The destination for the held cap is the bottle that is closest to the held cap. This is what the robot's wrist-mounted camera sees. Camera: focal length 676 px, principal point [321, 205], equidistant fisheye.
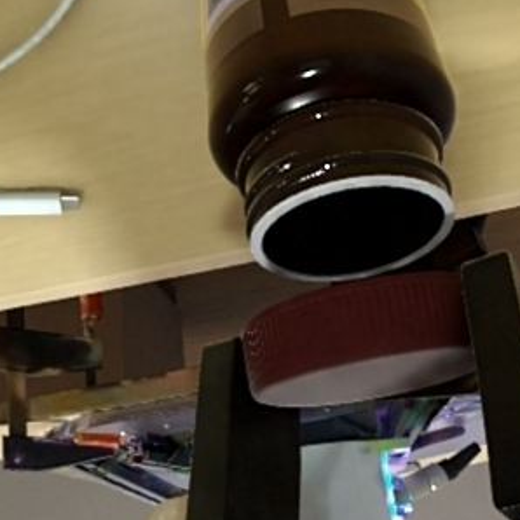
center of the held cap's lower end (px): [366, 317]
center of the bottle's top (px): [354, 237]
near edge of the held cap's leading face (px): [359, 279]
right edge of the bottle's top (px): [456, 217]
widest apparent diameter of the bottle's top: 209 px
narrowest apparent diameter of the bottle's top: 96 px
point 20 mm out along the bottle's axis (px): [375, 348]
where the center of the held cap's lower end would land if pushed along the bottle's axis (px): [352, 243]

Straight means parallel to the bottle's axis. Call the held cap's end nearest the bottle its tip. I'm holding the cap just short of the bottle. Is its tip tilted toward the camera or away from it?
Toward the camera.

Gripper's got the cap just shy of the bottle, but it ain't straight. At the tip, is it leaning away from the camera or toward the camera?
Toward

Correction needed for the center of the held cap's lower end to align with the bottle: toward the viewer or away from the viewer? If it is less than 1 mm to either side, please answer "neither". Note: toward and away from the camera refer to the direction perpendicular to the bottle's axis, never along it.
toward
